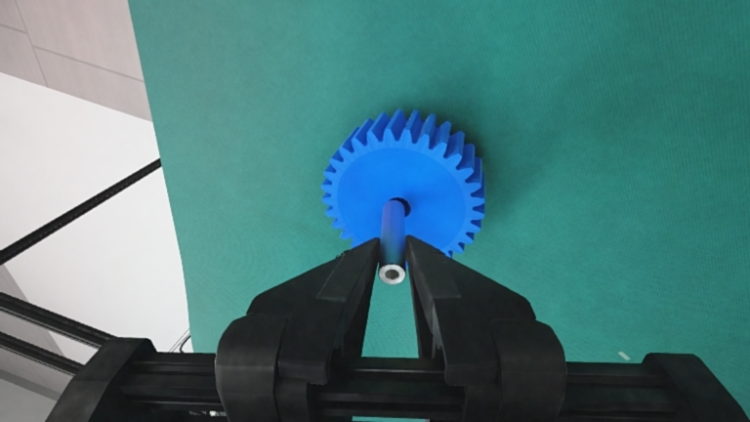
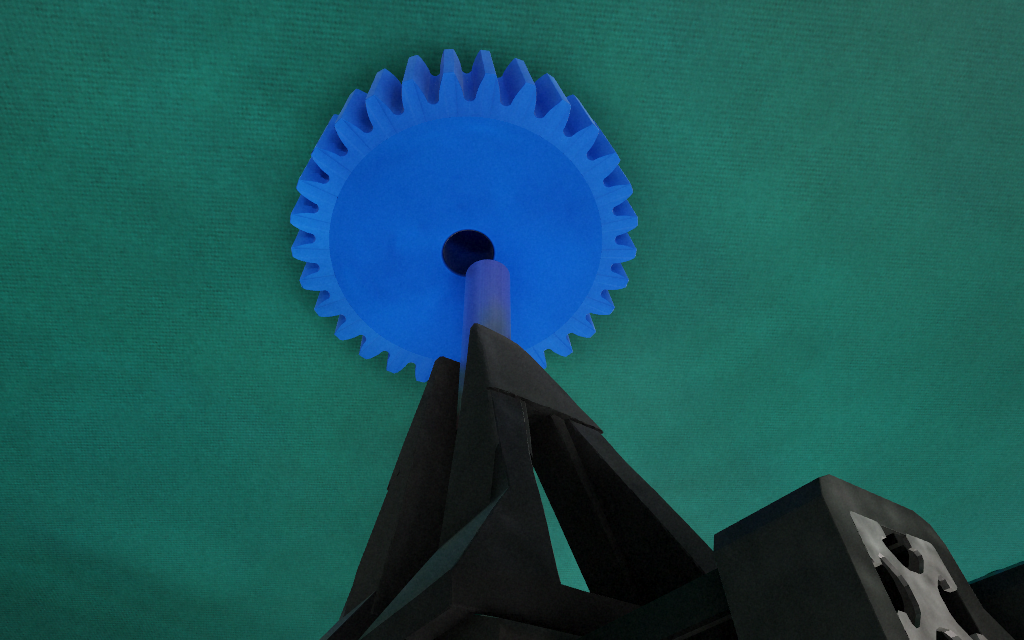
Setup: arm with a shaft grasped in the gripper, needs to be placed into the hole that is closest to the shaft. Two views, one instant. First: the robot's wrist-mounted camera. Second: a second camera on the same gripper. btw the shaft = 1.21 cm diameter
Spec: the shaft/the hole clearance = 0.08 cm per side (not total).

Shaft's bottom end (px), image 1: (393, 209)
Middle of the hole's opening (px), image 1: (398, 208)
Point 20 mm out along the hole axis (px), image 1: (391, 228)
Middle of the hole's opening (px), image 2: (468, 253)
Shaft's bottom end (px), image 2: (487, 275)
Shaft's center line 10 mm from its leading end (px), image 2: (487, 300)
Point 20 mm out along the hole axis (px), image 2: (470, 289)
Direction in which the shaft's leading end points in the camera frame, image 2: [-0.01, -0.69, 0.72]
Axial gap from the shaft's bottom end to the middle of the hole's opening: 9 mm
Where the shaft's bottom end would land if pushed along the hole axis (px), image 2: (486, 260)
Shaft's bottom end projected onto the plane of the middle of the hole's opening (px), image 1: (397, 200)

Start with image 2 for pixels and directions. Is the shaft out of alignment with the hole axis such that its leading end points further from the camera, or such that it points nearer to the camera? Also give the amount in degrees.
Nearer, 10°

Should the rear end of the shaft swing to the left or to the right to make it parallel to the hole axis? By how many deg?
Right, 4°

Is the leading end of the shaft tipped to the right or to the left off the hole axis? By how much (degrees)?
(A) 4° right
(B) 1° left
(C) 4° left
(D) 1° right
A

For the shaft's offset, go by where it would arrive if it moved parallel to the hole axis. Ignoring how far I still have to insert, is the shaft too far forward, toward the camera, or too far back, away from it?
It's too far back.
